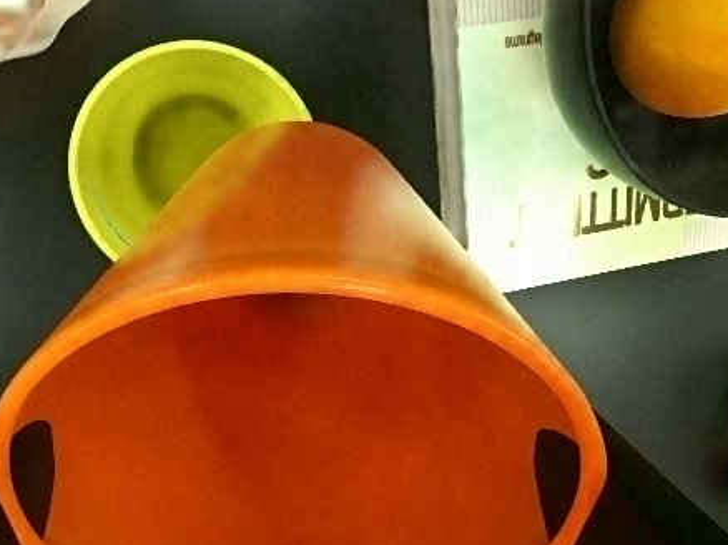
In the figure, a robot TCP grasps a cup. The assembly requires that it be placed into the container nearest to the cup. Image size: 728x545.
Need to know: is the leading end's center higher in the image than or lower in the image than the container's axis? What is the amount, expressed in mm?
10.1 mm lower
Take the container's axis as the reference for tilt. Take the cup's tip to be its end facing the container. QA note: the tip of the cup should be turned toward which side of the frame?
Left
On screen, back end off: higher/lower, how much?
Lower, 18°
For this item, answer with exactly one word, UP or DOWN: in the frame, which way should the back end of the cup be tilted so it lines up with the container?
UP
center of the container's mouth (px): (201, 174)
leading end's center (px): (297, 222)
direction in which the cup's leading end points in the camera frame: [0.01, -0.53, 0.85]
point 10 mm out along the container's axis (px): (202, 176)
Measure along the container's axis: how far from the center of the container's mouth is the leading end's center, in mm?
Unclear when looking along the axis: roughly 31 to 49 mm. A look from the side would help.
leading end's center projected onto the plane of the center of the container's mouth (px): (276, 204)
